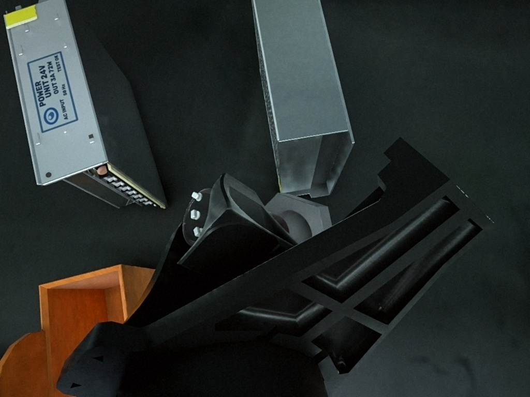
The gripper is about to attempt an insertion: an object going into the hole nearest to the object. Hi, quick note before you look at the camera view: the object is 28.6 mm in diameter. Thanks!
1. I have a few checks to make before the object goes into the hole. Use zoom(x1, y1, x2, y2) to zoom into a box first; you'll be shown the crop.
zoom(160, 180, 350, 370)
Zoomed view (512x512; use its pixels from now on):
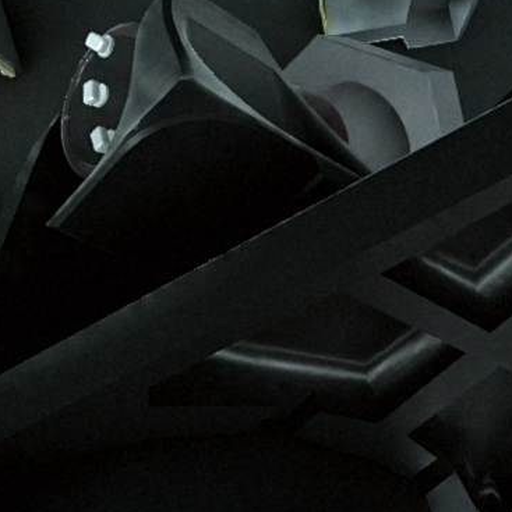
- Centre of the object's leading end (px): (298,160)
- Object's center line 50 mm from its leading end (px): (107,99)

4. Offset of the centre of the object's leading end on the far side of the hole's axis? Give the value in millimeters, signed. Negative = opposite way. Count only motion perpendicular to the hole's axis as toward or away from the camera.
3.2
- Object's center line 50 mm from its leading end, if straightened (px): (152,184)
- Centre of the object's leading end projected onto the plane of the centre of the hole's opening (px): (326,155)

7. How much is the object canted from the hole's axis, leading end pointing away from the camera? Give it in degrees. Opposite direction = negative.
-12

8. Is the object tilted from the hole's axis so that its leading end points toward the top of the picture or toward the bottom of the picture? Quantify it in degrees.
Down, 18°

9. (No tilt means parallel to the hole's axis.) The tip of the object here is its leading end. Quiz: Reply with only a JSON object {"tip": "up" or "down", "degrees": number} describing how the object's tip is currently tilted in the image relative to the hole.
{"tip": "down", "degrees": 18}
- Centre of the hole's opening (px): (339,155)
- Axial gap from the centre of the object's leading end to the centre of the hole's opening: 13.2 mm
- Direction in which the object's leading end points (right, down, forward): [0.67, 0.30, 0.68]
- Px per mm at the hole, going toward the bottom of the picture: 4.5
